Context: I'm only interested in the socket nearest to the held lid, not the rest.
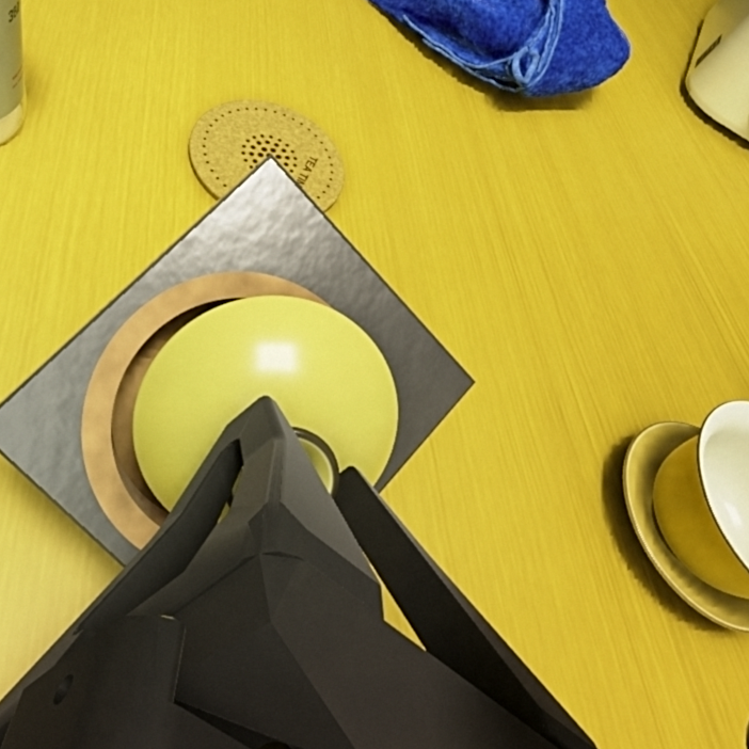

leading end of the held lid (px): (268, 422)
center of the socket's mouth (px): (238, 420)
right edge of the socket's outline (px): (353, 414)
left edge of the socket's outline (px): (110, 428)
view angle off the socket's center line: 16 deg
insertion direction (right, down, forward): [-0.27, 0.05, 0.96]
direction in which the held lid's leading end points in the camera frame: [-0.15, -0.19, 0.97]
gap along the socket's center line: 20.4 mm
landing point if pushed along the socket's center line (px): (253, 409)

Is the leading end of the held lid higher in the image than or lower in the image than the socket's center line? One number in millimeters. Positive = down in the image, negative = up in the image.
-3.3

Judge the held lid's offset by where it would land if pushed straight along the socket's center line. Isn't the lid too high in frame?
Yes

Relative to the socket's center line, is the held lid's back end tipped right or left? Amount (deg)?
left, 7 deg

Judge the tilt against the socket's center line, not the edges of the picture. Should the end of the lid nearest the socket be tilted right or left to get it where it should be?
left

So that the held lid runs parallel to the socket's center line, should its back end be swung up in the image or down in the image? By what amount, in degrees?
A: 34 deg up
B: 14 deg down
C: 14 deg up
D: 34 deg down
C

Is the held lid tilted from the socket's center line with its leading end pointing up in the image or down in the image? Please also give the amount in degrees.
up, 14 deg
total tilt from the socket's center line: 15 deg
